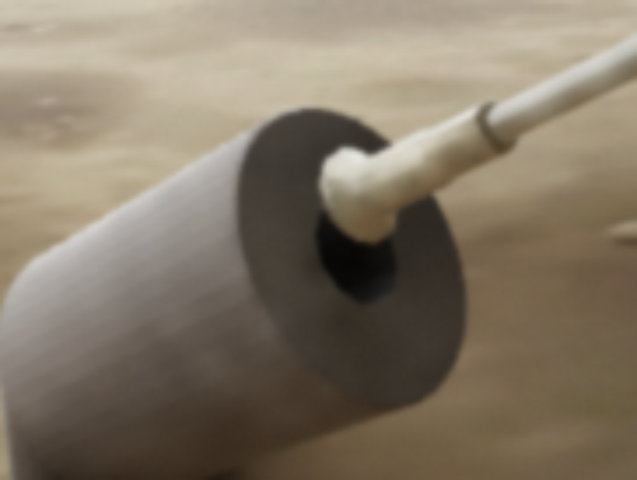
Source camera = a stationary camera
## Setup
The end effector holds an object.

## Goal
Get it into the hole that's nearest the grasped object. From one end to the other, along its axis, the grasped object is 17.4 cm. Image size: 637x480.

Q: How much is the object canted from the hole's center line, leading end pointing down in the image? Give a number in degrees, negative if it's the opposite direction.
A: 0
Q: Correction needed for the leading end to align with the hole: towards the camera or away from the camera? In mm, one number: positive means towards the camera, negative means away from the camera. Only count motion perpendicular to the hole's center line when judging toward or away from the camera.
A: -0.5
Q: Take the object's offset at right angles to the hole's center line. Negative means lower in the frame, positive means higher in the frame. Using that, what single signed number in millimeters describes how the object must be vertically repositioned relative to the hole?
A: -4.6 mm
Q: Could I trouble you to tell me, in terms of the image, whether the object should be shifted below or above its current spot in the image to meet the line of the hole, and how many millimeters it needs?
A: Below, 4.6 mm
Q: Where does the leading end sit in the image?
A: [344, 203]
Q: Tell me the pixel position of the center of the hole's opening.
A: [357, 251]
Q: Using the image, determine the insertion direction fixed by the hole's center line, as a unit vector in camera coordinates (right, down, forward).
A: [-0.57, 0.36, 0.74]
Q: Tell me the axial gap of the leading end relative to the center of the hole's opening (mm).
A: 1.7
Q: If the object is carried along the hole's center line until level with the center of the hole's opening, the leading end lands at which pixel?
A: [331, 209]
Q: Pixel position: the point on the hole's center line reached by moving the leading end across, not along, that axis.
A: [370, 245]
